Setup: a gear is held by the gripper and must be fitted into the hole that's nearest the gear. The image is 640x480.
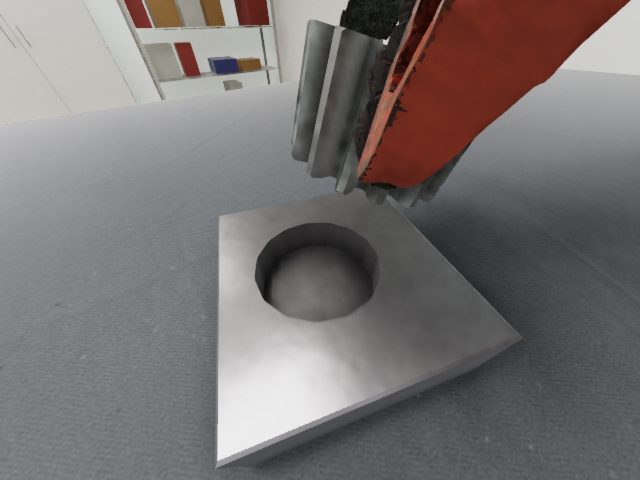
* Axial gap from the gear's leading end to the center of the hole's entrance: 35 mm
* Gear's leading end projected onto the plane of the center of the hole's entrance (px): (353, 246)
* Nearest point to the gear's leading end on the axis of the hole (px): (313, 177)
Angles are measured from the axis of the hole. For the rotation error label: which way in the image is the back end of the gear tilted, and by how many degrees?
Right, 14°
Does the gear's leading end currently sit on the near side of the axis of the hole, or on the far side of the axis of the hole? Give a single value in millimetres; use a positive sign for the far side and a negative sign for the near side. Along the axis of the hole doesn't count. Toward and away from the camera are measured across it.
9
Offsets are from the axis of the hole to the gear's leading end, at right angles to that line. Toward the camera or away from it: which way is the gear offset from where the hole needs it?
Away
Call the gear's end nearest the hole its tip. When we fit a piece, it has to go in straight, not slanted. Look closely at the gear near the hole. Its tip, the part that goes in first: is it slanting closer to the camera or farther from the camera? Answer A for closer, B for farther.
A
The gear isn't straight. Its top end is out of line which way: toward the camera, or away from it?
away
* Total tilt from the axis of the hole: 14°
